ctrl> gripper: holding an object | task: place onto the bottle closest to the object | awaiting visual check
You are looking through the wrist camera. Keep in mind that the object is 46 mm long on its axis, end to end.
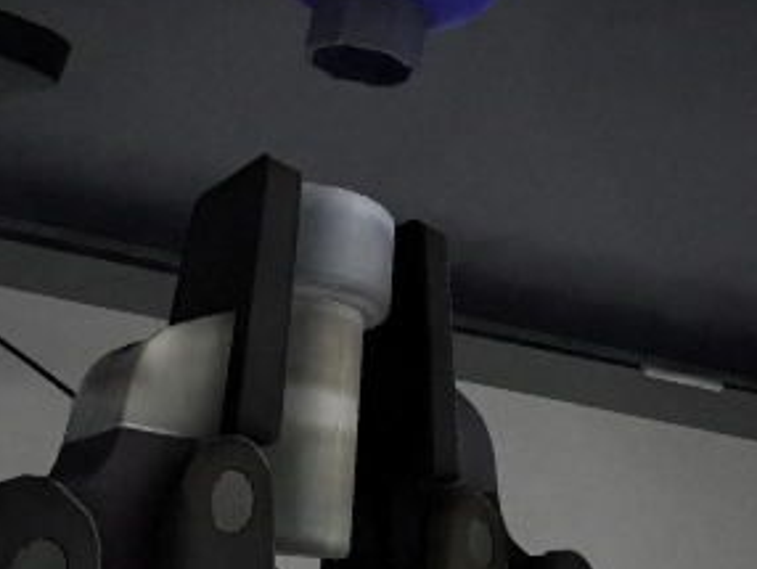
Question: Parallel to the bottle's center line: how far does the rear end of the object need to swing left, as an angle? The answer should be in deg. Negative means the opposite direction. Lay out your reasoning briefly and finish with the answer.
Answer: Leading end at [312, 220]
30 mm back along its center line: [290, 416]
If it were straight, that would be at [272, 415]
The difference has a component of 17.8 px right
At about 6.59 px/mm, that's 17.8 / 6.59 = 2.7 mm
Its rear end leans asin(2.7 / 30) = 5° that way, so its leading end points left
Answer: 5
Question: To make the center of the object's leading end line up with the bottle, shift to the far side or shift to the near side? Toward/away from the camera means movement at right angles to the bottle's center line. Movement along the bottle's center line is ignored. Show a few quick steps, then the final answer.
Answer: Leading end at [312, 220], bottle at [360, 66]
Gap along the axis ≈ 29.1 mm
Pushed straight on, it lands at [344, 67]
Its miss has a component of 3.9 px to the far side
Scale that way ≈ 1.79 px/mm
Offset = 3.9 / 1.79 = 2.2 mm
Answer: near side
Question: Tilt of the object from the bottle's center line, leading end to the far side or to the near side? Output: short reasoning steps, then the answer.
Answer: If it were straight, the object would be seen about 83° from end-on
It's seen about 67° from end-on
Its rear end leans 83 - 67 = 16° to the near side, so its leading end points to the far side
Answer: far side
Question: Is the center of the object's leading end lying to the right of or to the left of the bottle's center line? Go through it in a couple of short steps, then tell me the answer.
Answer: Leading end at [312, 220], bottle at [360, 66]
Gap along the axis ≈ 29.1 mm
Pushed straight on, it lands at [344, 67]
Its miss has a component of 15.6 px left
Scale that way ≈ 5.19 px/mm
Offset = 15.6 / 5.19 = 3.0 mm
Answer: left
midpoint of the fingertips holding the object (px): [320, 213]
